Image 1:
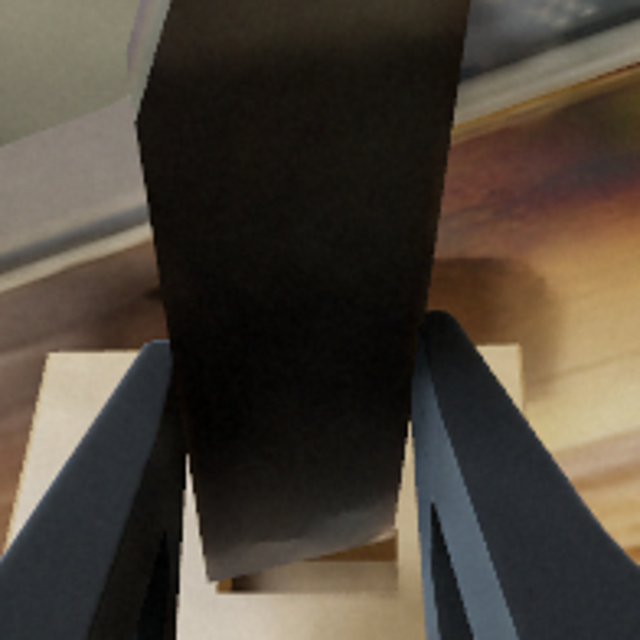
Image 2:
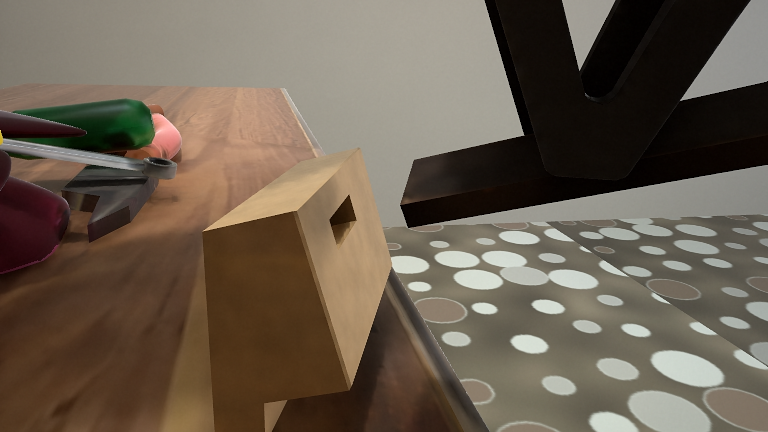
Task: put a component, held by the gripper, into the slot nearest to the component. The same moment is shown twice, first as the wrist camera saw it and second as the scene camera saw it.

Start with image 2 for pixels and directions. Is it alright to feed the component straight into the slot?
Not yet. Tilt the component's rear end 5° away from the camera, pivoting on its leading end. Roll it 15° clockwise, as seen from its rear end. Move the component 3.0 mm down in the image and 1.1 mm away from the camera. Then slide it straight in.
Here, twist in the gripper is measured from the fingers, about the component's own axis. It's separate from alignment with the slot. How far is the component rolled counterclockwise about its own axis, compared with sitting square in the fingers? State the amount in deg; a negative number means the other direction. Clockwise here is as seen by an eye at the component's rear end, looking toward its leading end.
12
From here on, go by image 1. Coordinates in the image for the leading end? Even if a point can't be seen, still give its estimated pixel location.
(296, 532)
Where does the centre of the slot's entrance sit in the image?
(307, 560)
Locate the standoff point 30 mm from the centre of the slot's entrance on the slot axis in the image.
(282, 449)
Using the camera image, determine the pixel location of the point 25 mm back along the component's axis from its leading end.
(296, 428)
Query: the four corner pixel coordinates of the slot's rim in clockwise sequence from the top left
(221, 529), (397, 527), (398, 593), (216, 593)
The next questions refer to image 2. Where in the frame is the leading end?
(409, 192)
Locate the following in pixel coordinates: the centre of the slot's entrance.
(344, 220)
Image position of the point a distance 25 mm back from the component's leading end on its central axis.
(520, 170)
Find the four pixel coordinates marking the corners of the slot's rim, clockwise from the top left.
(349, 194), (356, 220), (338, 250), (329, 219)
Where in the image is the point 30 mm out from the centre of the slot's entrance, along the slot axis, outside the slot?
(469, 192)
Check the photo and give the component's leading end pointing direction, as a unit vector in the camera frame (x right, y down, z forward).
[-0.94, 0.18, 0.30]
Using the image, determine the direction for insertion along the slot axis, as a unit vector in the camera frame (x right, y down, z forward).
[-0.96, 0.21, 0.20]
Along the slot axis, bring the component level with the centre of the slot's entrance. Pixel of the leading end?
(340, 207)
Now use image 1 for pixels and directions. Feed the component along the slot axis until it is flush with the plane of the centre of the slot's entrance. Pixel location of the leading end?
(309, 589)
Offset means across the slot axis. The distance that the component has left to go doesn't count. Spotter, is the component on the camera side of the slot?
Yes
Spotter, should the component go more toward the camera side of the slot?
No
